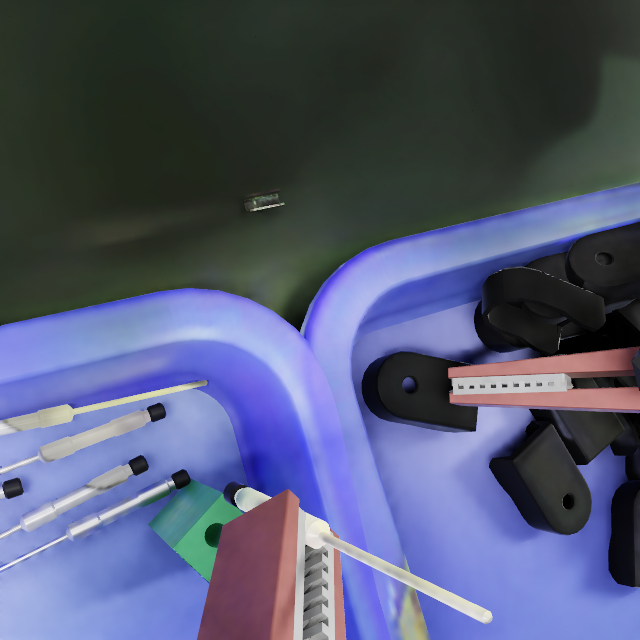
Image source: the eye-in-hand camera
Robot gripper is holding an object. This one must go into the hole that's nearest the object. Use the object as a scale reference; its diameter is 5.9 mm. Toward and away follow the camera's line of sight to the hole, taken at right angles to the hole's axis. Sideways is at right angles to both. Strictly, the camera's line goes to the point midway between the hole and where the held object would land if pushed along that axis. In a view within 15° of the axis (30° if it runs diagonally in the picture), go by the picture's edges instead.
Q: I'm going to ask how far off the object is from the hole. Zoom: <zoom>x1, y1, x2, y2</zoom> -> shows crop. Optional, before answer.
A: <zoom>110, 400, 300, 590</zoom>
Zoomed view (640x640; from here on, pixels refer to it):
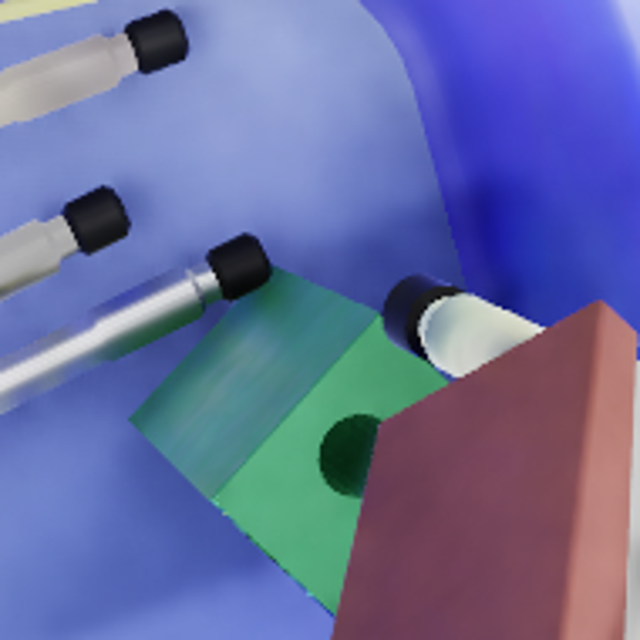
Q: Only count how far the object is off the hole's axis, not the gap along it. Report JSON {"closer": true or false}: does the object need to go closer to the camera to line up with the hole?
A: {"closer": false}
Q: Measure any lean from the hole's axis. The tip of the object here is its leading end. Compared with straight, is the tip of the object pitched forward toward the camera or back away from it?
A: The tip is pitched forward toward the camera.
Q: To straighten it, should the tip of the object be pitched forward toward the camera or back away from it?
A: The tip should be pitched back away from the camera.
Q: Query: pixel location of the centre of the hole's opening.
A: (358, 455)
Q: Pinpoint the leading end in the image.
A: (412, 310)
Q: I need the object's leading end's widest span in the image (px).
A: 78
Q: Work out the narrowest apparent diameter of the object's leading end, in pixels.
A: 65
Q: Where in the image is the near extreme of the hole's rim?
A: (324, 436)
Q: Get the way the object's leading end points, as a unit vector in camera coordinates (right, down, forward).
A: [-0.54, 0.00, 0.84]
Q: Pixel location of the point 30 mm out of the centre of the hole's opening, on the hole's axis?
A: (457, 524)
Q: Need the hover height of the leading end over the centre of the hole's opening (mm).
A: 25.5
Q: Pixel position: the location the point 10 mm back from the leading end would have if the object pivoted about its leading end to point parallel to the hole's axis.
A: (449, 325)
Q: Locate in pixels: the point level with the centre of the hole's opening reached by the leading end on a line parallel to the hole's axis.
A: (333, 276)
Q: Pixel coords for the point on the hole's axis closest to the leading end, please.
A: (441, 512)
